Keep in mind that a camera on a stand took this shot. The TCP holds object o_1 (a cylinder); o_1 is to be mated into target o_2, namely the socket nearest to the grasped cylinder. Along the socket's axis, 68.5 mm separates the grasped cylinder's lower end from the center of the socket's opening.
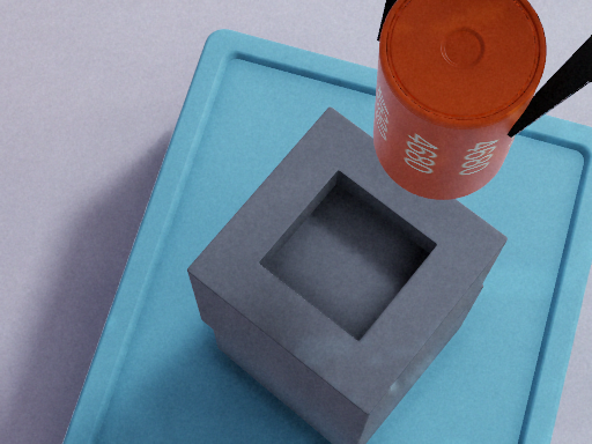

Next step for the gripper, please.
Tilt the cylinder's back end 6° away from the viewer, pivoting on its lower end. Move the cylinder 22.9 mm to the left and 27.9 mm toward the viewer. Then slide it straight in.

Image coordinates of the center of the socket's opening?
(348, 253)

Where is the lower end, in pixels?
(440, 135)

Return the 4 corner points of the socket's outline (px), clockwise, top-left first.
(338, 169), (438, 244), (358, 342), (257, 263)

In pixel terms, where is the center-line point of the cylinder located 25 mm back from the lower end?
(446, 111)

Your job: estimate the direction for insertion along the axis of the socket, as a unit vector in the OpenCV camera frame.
[0.00, 0.32, 0.95]

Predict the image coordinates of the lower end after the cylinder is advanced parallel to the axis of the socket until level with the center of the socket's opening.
(420, 201)

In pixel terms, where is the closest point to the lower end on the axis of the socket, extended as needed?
(357, 194)
